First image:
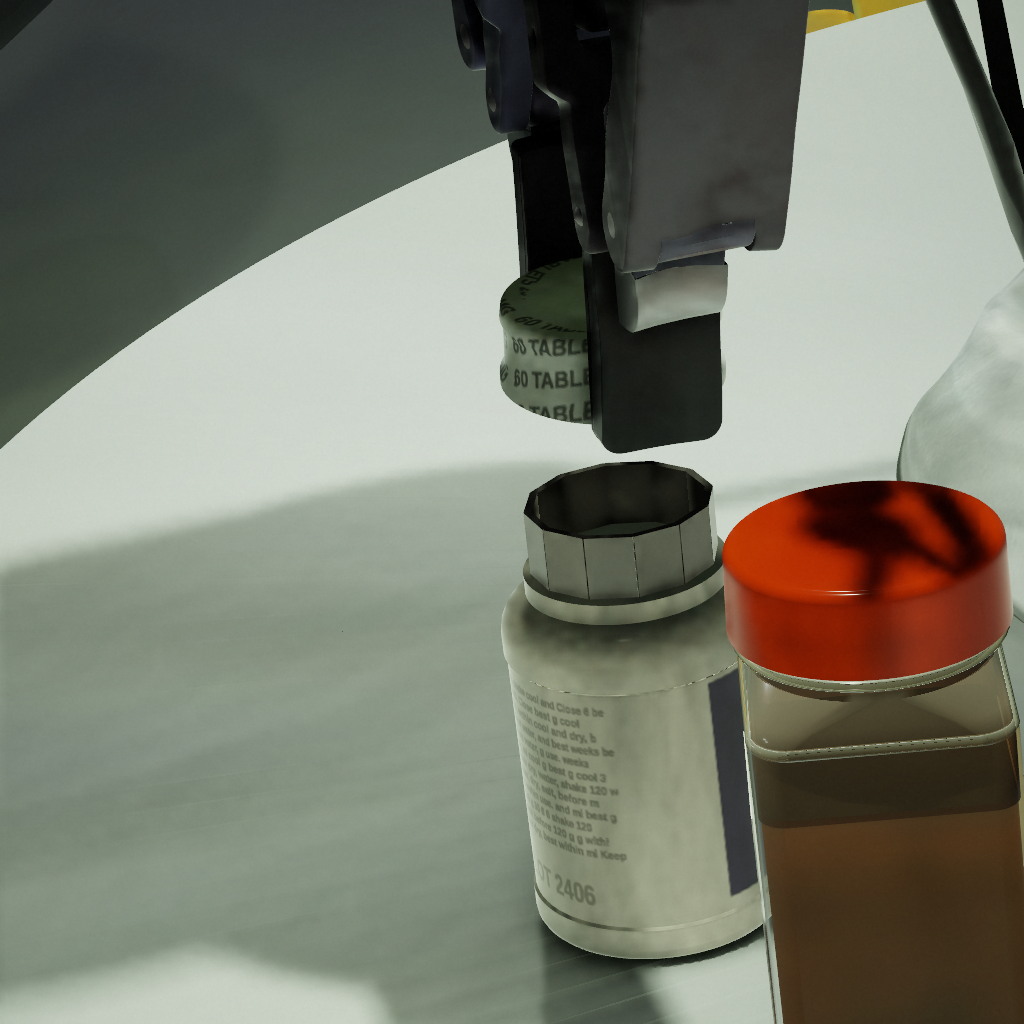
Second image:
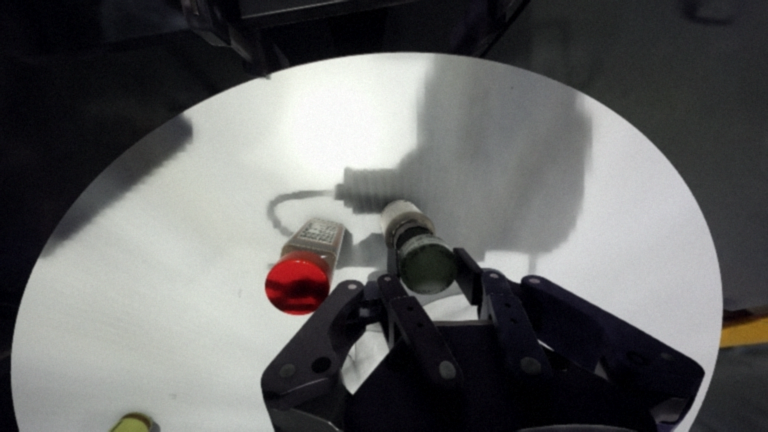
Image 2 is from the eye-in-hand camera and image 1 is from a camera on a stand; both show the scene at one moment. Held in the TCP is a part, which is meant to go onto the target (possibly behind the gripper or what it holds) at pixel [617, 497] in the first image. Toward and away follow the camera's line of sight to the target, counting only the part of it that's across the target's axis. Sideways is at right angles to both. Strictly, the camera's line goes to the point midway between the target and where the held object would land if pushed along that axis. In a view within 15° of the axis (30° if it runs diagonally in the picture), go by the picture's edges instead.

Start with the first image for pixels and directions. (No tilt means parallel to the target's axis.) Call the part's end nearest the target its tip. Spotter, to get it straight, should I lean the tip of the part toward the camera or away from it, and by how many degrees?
Toward the camera, 3°

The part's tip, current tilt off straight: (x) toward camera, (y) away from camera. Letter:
y

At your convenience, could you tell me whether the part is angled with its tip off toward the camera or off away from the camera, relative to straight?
Away

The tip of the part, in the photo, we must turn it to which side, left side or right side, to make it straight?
right

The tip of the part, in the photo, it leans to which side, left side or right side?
left

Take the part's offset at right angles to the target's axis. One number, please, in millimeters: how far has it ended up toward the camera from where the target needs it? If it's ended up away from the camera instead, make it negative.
-1.8 mm

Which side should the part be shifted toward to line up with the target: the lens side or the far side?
the lens side

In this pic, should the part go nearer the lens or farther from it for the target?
Nearer

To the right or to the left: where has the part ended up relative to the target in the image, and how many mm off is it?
To the right, 1.6 mm
